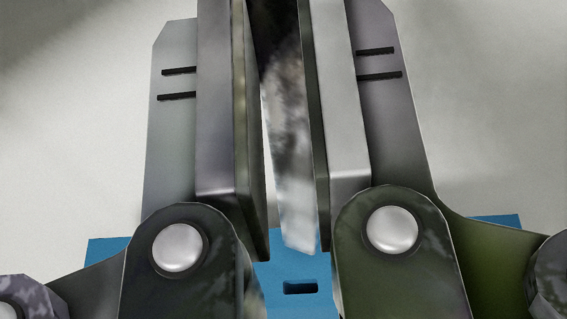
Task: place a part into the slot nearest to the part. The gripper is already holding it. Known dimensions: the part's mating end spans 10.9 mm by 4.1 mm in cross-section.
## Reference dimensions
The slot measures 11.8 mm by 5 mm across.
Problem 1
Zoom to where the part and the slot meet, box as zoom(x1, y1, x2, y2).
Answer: zoom(230, 159, 390, 319)
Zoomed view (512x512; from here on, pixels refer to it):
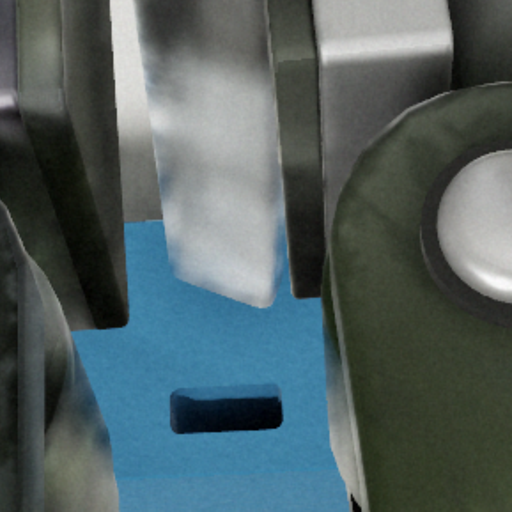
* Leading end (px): x=226, y=277
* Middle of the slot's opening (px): x=225, y=408
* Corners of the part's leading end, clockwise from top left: x=183, y=240, x=286, y=277, x=270, y=314, x=167, y=277
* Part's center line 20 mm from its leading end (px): x=216, y=178
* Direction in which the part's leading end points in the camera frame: [0.07, 0.54, 0.84]
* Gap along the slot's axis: 28 mm
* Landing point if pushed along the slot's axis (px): x=241, y=381
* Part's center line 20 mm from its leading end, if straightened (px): x=213, y=182

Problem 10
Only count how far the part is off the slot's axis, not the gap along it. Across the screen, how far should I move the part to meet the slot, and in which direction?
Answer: 2 mm to the left

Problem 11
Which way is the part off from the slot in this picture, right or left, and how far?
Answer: Right, 2 mm

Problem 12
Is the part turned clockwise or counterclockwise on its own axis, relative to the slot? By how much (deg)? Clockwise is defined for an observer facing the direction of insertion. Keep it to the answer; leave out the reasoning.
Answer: 24° clockwise

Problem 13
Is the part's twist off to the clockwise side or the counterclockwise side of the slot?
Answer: clockwise

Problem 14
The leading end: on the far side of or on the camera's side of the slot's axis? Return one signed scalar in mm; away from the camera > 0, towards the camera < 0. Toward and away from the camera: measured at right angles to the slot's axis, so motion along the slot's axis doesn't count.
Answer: 3

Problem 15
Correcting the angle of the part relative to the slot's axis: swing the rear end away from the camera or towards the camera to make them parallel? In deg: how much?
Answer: 1° towards

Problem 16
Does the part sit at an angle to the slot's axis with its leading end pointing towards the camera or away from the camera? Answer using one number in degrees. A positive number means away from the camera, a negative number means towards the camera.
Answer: -1
